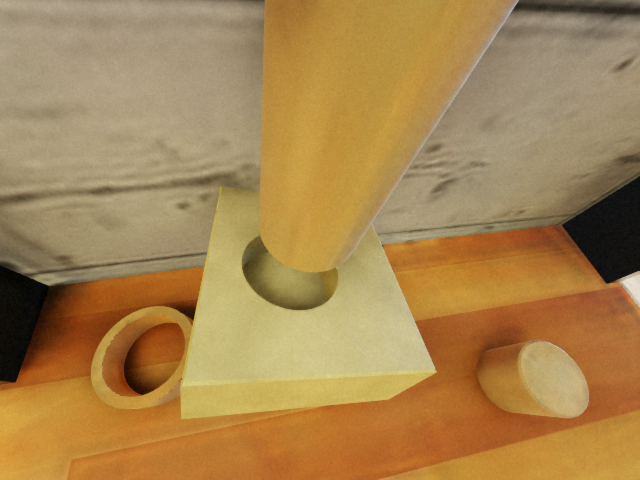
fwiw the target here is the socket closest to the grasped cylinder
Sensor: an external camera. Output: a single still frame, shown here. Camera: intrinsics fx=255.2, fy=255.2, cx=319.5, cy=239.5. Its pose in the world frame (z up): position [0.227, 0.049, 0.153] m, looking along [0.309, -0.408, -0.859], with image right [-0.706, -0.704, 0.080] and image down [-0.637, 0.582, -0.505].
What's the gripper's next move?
Tilt the grasped cylinder's rear end 4° right and 16° farther from the camera, pivoting on its leading end. Move the grasped cylinder 3.4 mm closer to the camera. Then slide it straight in.

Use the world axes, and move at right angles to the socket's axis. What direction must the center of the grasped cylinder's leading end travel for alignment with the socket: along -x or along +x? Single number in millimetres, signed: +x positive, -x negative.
-1.5

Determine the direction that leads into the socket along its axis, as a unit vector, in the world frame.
[0.00, 0.38, -0.93]

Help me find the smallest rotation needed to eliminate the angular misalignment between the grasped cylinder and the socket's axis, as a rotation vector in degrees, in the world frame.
[16, 4, 2]

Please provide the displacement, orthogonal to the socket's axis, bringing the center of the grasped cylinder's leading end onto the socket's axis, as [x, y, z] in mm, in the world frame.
[-1.5, 2.8, 1.1]
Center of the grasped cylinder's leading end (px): (309, 227)
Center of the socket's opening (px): (292, 265)
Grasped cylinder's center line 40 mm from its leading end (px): (353, 90)
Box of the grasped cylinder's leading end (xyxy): [259, 190, 356, 272]
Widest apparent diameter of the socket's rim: 100 px
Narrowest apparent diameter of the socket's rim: 75 px
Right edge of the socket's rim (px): (337, 284)
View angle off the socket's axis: 42°
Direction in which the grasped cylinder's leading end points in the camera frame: [-0.21, 0.52, 0.83]
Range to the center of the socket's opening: 8.2 cm
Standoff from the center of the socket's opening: 14.4 mm
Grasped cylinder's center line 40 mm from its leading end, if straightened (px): (374, 78)
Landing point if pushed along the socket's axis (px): (295, 258)
